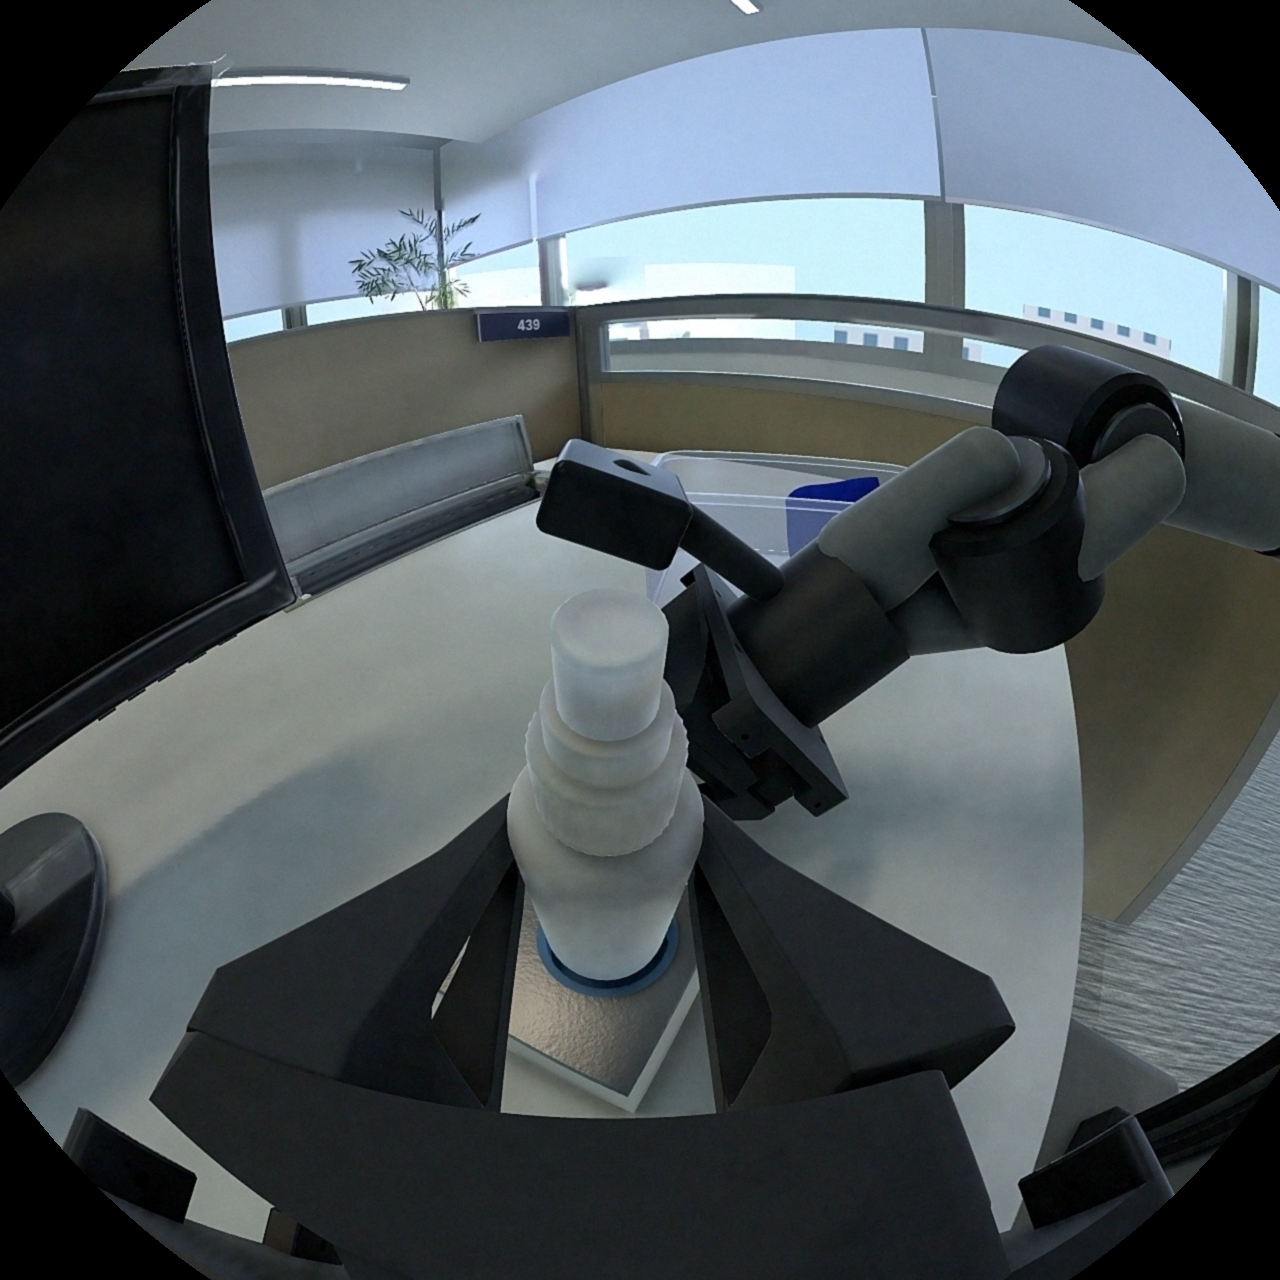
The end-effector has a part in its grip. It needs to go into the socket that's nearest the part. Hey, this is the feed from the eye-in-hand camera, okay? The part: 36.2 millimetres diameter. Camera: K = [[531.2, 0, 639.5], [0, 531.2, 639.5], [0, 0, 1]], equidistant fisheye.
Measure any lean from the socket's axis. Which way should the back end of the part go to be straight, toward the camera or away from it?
Away from the camera, by 13.5°.
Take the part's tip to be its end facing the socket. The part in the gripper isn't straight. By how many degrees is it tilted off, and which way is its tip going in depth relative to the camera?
13.5°, tip away from the camera
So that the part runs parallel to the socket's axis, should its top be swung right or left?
Left
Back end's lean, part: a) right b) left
a
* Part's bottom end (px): (604, 925)
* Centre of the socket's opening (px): (606, 933)
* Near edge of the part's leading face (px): (614, 980)
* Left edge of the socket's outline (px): (545, 942)
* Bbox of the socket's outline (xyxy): [545, 883, 668, 988]
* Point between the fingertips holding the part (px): (606, 815)
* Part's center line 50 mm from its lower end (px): (605, 866)
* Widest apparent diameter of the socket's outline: 123 px
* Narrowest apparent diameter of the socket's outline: 105 px
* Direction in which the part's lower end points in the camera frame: [-0.06, 0.72, 0.69]
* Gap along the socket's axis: 6 mm
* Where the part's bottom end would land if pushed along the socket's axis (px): (606, 933)
